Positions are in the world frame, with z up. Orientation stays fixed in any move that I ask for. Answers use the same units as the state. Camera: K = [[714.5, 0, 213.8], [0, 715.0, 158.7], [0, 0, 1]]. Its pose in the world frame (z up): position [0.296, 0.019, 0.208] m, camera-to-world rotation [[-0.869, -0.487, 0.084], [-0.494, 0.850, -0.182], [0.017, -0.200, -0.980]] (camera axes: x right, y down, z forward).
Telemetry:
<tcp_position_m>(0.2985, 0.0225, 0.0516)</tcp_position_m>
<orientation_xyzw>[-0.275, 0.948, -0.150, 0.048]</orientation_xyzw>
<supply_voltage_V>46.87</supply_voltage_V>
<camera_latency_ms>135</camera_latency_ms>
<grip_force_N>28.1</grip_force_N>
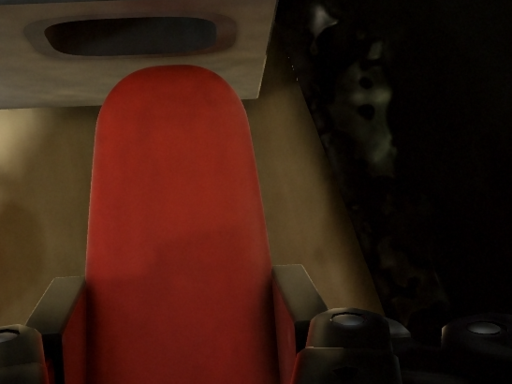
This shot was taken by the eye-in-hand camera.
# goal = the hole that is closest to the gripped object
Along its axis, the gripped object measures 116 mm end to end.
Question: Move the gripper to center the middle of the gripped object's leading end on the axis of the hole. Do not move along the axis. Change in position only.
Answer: (0.0069, 0.0043, 0.0055)
